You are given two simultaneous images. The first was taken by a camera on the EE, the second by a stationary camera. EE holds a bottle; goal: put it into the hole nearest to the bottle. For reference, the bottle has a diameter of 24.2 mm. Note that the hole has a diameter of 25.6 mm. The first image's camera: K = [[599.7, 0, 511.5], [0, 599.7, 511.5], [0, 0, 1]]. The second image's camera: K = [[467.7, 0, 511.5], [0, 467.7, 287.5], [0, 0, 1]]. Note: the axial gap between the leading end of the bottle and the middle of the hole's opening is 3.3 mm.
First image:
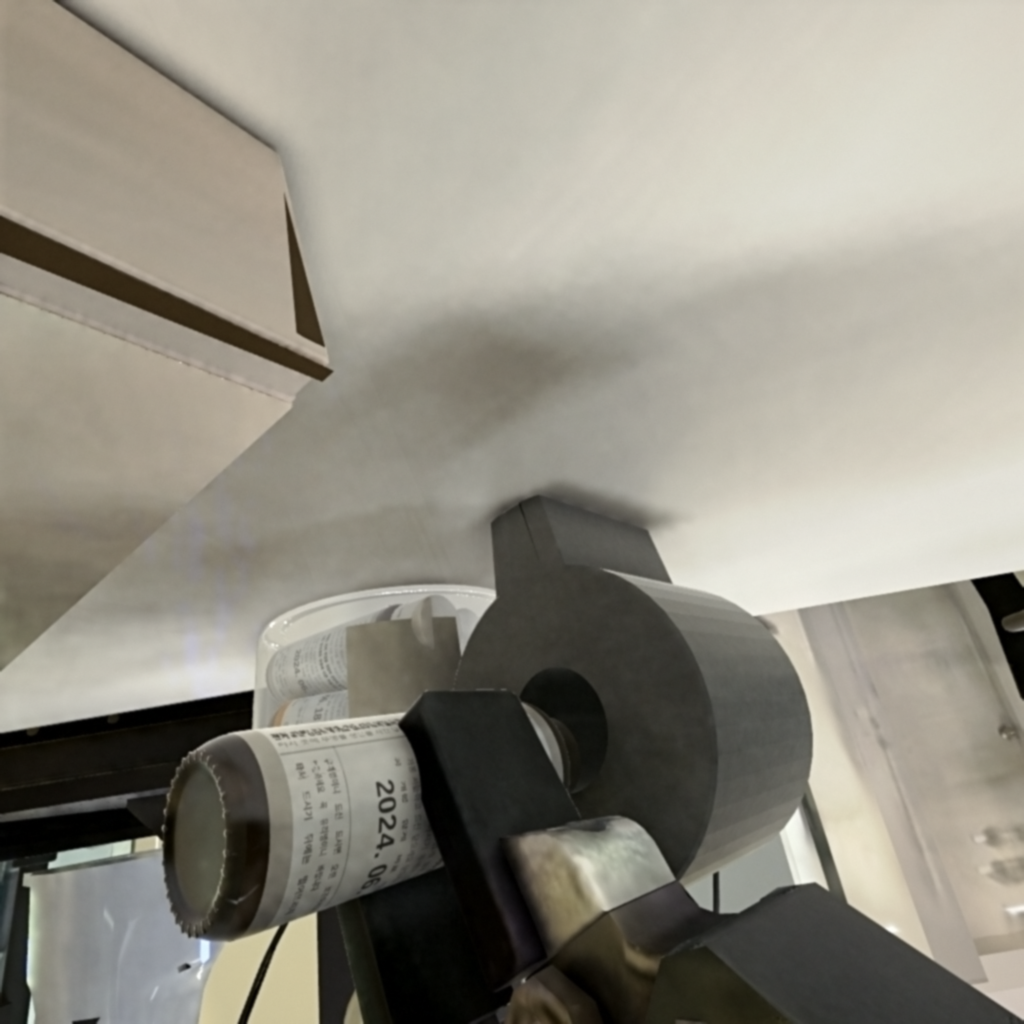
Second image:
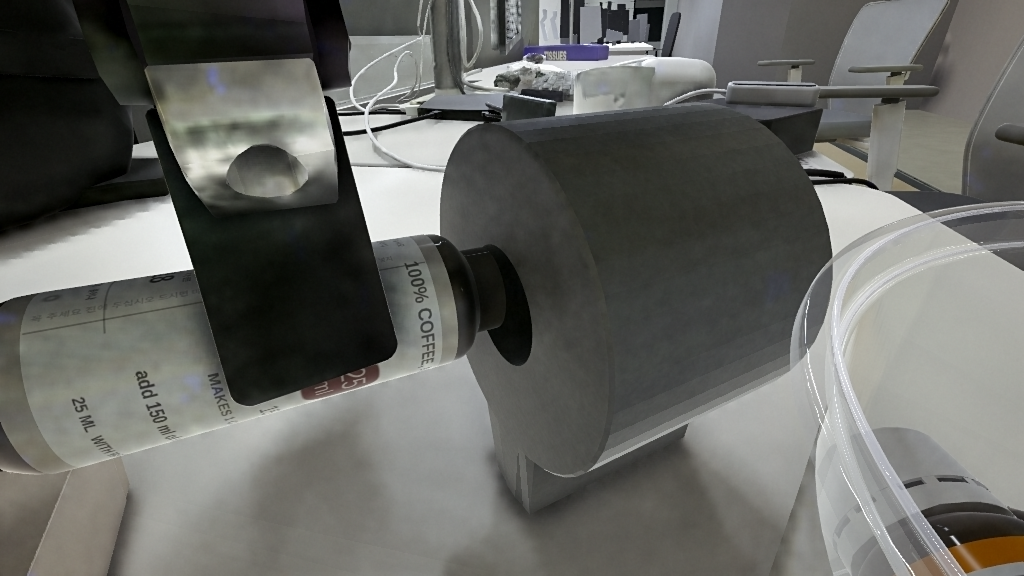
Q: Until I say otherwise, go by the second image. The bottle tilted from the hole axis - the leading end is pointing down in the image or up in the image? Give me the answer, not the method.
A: down

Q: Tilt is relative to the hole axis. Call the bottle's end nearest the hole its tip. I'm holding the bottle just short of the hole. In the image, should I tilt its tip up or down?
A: Up

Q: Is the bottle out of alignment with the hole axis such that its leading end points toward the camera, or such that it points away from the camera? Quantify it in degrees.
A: away, 1 degree

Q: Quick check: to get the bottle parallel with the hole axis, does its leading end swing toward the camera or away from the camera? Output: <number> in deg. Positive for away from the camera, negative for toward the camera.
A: -1

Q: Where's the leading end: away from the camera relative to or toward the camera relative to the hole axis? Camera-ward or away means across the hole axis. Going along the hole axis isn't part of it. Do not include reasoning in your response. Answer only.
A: toward

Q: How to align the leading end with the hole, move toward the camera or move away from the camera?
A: away
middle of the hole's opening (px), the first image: (558,728)
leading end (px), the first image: (549,757)
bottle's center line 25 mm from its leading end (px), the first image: (460,778)
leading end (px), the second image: (487,287)
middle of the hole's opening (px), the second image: (500,305)
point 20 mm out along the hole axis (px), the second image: (405,332)
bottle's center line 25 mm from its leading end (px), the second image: (355,316)
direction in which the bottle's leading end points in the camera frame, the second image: [0.88, -0.20, 0.43]
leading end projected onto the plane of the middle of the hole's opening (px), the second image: (502,283)
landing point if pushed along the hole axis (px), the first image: (559,756)
